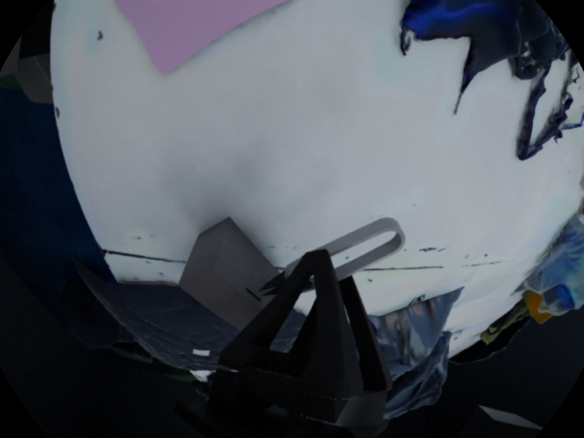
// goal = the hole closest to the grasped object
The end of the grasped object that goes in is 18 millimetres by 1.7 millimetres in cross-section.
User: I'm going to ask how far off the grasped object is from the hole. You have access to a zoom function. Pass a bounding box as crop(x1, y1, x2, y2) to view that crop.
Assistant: crop(220, 230, 320, 330)
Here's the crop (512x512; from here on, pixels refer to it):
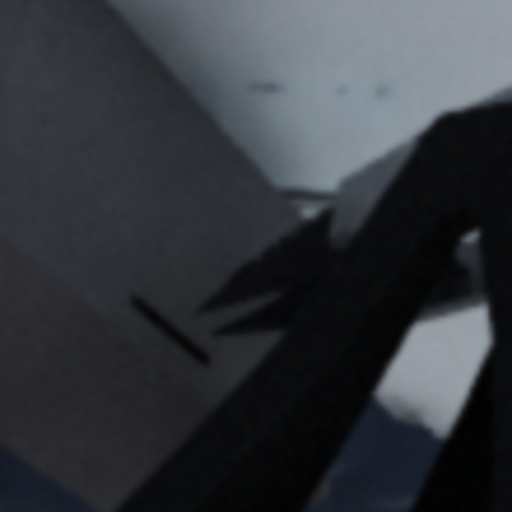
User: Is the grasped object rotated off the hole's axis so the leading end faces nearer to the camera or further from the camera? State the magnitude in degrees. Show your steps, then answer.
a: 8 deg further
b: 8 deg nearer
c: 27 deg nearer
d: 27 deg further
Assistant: If it were straight, the grasped object would be seen about 60° from end-on
It's seen about 52° from end-on
Its tail end leans 60 - 52 = 8° nearer to the camera, so its leading end points further from the camera
So: a
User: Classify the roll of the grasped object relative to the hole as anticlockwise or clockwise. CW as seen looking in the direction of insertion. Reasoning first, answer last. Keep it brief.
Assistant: Across its leading end, its midline runs from (187, 313) to (211, 337)
Matched to the hole, that would run from (187, 316) to (212, 334)
So it's rolled about 11° clockwise
So: clockwise
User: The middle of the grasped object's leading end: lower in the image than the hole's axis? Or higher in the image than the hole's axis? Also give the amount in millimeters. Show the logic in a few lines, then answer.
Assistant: Leading end at (199, 325), hole at (172, 332)
Gap along the axis ≈ 4.9 mm
Pushed straight in, it lands at (172, 335)
Its miss has a component of 3.3 px toward the bottom of the picture
Scale that way ≈ 6.87 px/mm
Offset = 3.3 / 6.87 = 0.5 mm
So: 0.5 mm lower
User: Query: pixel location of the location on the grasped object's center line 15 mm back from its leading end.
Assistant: (280, 294)
